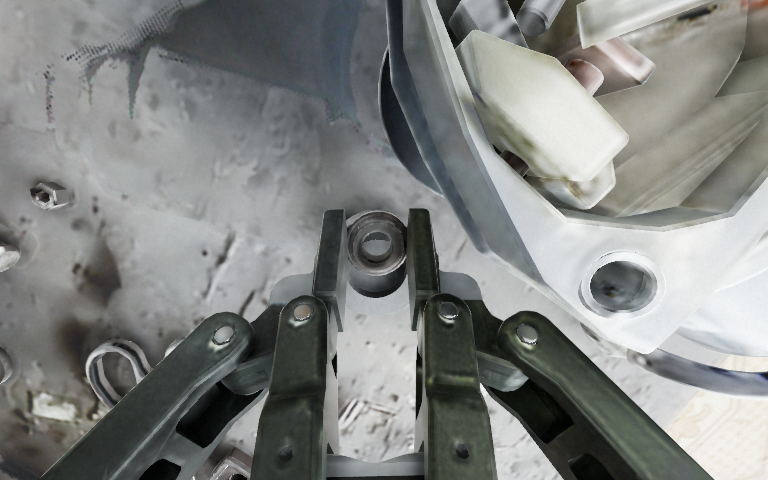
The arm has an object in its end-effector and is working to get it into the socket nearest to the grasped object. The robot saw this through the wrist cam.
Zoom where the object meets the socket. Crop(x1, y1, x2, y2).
crop(290, 130, 500, 340)
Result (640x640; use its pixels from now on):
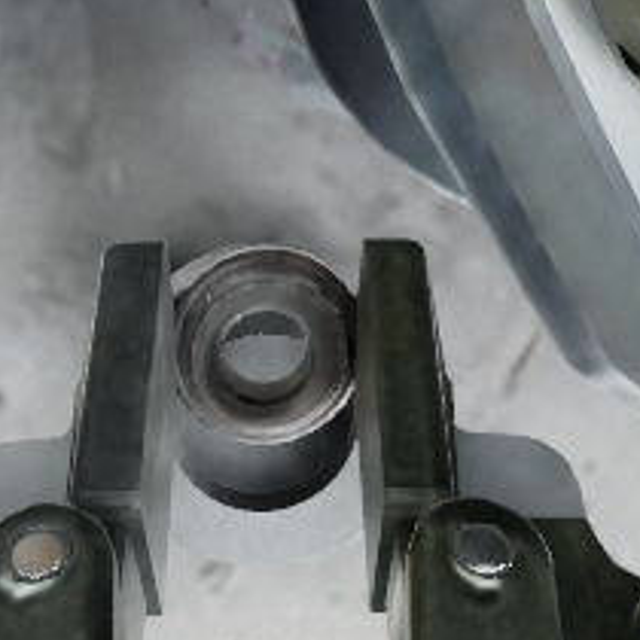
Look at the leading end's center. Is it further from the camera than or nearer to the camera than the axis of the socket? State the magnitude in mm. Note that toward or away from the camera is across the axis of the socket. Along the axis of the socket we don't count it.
Nearer, 12.7 mm
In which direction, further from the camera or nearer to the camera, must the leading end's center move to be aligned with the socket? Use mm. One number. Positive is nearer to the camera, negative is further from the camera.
-12.7
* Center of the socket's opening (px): x=263, y=425
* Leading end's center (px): x=265, y=340
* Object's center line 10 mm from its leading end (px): x=265, y=355
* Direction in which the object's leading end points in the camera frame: [-0.02, -0.18, 0.98]
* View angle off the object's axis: 11°
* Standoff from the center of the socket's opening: 2.1 mm
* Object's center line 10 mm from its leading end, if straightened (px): x=266, y=362
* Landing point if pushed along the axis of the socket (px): x=265, y=336
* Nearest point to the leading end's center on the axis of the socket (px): x=263, y=430
